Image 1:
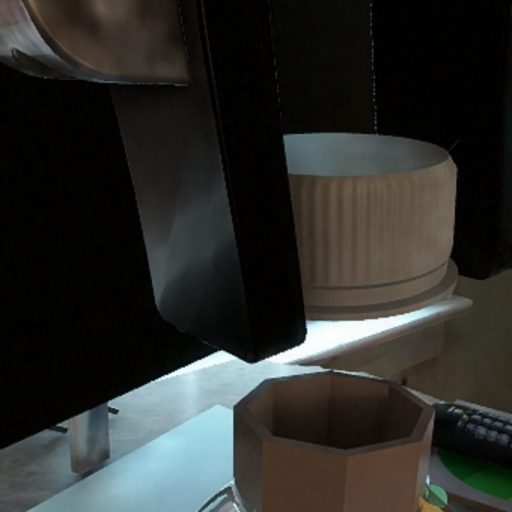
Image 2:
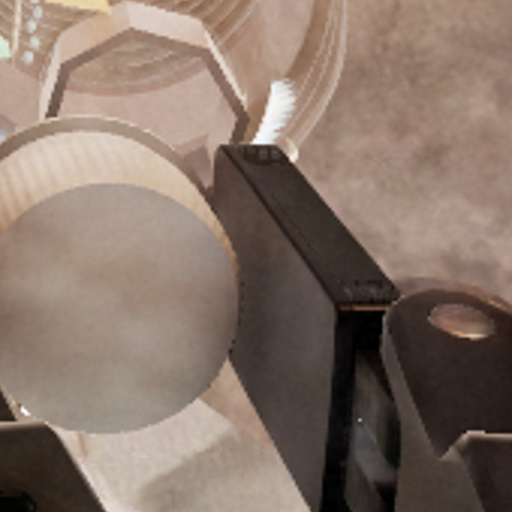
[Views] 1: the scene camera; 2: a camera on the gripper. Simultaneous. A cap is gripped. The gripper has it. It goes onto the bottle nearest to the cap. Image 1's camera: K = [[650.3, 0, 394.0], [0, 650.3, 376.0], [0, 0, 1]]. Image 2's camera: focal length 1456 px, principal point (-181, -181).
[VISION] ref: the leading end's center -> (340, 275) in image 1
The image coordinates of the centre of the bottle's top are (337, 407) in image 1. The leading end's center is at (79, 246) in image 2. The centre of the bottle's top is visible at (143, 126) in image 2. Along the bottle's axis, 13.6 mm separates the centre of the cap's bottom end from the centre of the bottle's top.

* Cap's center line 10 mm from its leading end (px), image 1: (338, 198)
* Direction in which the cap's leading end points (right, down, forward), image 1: [-0.02, 0.87, 0.49]
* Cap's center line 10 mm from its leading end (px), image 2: (96, 285)
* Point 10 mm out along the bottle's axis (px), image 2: (149, 159)
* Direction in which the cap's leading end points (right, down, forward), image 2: [0.00, -0.12, 0.99]
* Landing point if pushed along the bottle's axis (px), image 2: (76, 196)
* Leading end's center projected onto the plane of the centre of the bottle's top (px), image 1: (334, 371)
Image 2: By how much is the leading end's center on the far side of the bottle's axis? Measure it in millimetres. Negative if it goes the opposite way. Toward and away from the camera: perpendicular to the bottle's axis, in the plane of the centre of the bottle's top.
+8.1
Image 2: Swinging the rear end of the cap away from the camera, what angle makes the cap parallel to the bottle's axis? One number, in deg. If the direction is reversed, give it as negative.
+1
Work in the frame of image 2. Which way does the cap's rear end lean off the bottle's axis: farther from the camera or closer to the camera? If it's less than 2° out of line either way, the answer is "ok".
ok
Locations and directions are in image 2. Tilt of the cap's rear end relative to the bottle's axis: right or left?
Right
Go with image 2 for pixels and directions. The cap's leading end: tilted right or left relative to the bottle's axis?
Left
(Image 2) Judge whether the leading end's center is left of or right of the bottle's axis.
Left
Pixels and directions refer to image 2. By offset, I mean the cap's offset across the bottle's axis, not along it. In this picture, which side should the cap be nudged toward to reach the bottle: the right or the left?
It should be nudged toward the right.
